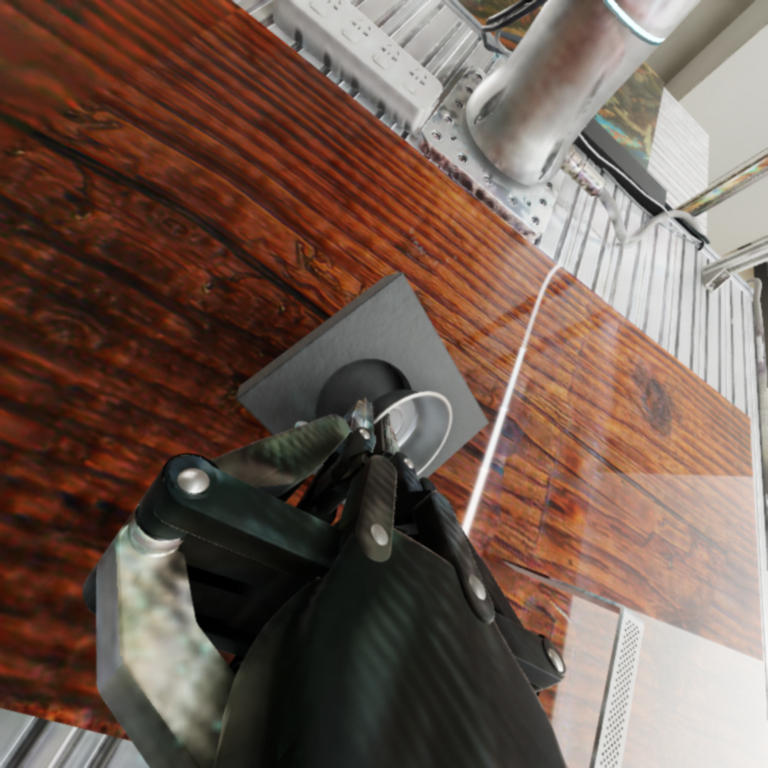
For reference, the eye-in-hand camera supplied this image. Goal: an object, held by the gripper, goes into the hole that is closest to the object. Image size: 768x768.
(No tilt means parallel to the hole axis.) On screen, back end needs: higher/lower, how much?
Higher, 17.6°

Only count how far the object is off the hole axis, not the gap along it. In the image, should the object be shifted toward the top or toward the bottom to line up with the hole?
Toward the top

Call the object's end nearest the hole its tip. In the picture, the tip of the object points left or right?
left

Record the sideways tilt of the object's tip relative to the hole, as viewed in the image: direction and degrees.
Left, 14.0°

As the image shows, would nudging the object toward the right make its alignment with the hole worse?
Yes

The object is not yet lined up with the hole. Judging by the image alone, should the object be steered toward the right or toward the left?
Toward the left
